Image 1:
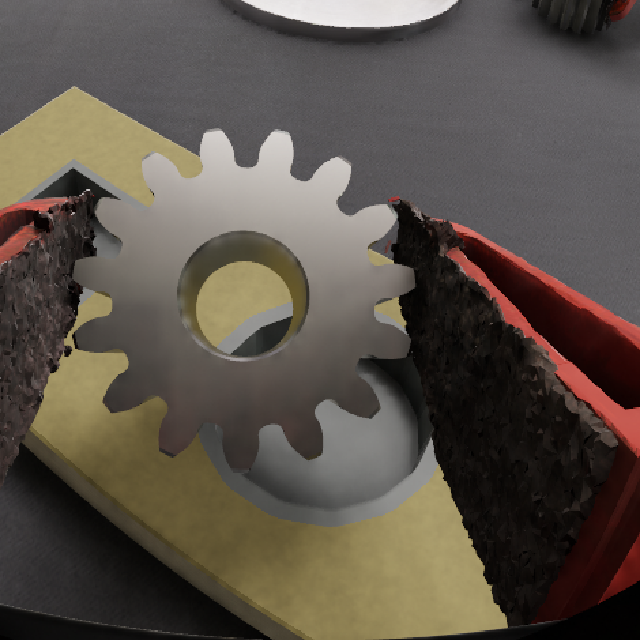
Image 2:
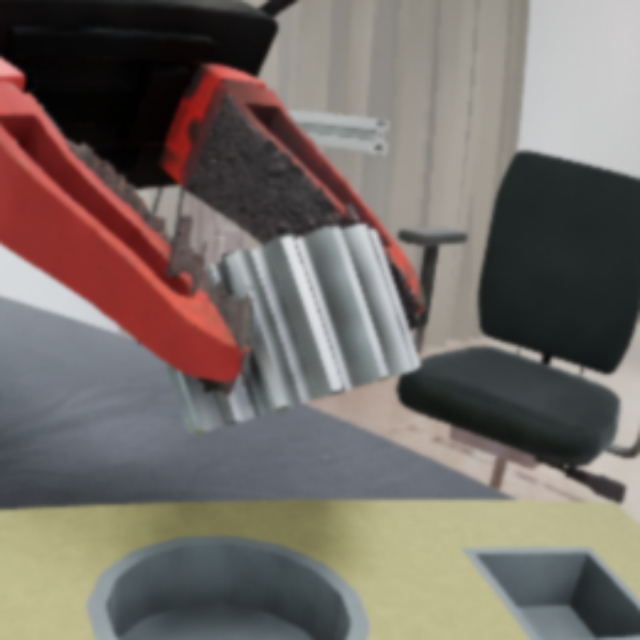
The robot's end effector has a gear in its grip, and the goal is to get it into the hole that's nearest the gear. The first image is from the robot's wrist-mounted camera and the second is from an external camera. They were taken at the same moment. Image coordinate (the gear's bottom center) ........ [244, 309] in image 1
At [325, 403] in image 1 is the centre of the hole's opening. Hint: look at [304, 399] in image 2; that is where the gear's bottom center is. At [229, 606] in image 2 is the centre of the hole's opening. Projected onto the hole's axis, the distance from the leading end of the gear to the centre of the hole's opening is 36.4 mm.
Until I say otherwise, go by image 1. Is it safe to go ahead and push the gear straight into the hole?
No. Tilt the gear's rear end 4° left and 29° farther from the camera, pivoting on its bottom. Move the gear 16.0 mm right and 2.5 mm farther from the camera. Then guide it straight in.
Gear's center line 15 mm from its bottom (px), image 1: [243, 301]
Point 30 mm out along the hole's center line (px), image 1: [343, 327]
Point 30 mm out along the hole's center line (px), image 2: [243, 457]
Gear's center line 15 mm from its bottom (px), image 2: [278, 318]
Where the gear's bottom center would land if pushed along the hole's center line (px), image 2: [282, 574]
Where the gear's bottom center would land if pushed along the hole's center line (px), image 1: [244, 406]
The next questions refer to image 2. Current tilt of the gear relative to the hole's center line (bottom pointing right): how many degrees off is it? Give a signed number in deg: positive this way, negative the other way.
23
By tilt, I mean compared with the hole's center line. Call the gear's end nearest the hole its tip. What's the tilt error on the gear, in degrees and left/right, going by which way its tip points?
23° right
